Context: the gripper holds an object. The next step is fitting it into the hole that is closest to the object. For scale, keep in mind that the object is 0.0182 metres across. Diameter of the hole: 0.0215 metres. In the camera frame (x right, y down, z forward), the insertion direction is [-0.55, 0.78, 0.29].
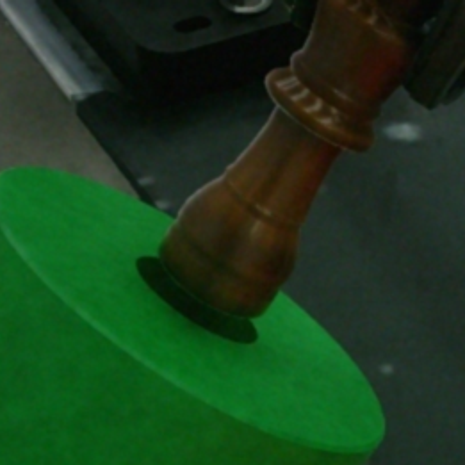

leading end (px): (211, 280)
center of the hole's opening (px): (197, 299)
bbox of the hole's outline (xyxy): [136, 255, 258, 343]
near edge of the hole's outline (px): (185, 317)
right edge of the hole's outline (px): (257, 339)
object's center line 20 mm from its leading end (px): (284, 167)
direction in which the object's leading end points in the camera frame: [-0.52, 0.76, 0.39]
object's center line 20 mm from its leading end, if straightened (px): (288, 166)
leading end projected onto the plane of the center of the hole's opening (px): (192, 308)

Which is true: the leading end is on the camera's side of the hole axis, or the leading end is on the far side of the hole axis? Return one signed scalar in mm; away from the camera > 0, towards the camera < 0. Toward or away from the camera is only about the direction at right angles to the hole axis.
-5.4

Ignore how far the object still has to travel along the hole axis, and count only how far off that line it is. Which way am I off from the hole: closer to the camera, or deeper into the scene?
Closer to the camera.

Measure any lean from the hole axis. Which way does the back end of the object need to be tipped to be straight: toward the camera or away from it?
The back end needs to be tipped away from the camera.

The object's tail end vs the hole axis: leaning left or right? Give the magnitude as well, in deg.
left, 1°
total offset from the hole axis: 5.4 mm
